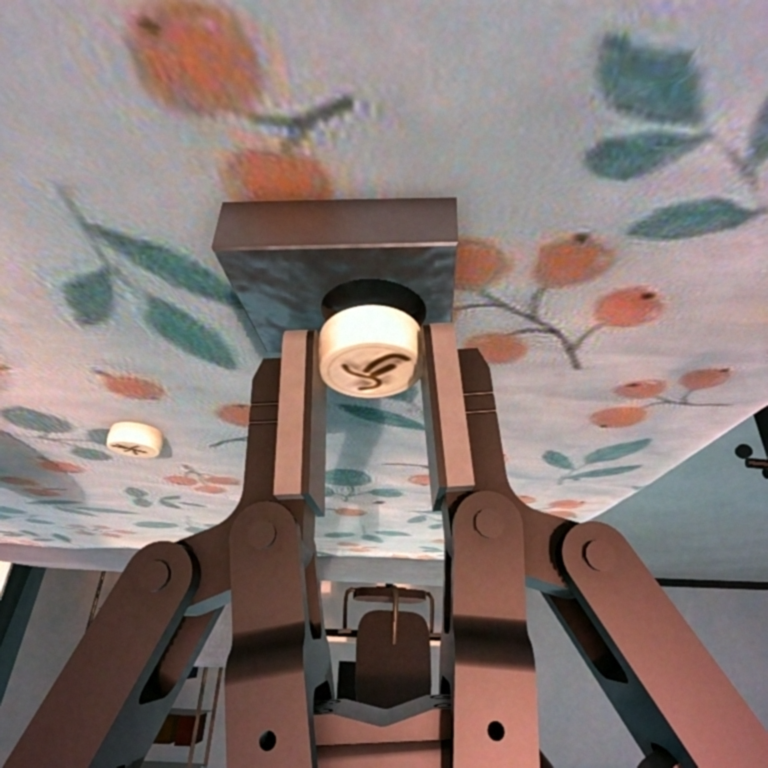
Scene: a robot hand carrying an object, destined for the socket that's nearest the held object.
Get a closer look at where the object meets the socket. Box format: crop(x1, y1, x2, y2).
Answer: crop(240, 180, 450, 390)
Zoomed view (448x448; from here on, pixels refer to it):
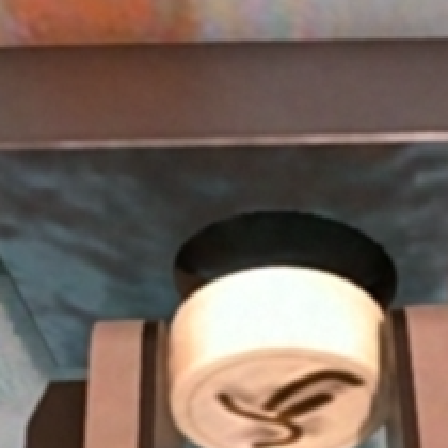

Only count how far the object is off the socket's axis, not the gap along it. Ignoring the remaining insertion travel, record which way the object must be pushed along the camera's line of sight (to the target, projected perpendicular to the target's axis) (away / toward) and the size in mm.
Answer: Away, 7 mm

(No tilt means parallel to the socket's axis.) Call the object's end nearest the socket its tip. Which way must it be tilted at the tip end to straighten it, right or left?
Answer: right

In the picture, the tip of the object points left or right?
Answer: left

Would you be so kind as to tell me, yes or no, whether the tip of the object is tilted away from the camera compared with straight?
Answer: Yes

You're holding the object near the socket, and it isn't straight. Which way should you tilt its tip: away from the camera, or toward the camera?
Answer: toward
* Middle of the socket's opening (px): (285, 282)
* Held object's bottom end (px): (278, 335)
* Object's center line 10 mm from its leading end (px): (281, 409)
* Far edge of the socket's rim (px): (281, 342)
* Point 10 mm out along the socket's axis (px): (281, 351)
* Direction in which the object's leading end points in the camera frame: [-0.04, -0.85, 0.53]
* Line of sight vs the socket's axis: 54.9°
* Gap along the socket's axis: 12 mm
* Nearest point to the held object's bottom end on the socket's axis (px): (280, 368)
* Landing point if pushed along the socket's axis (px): (284, 246)
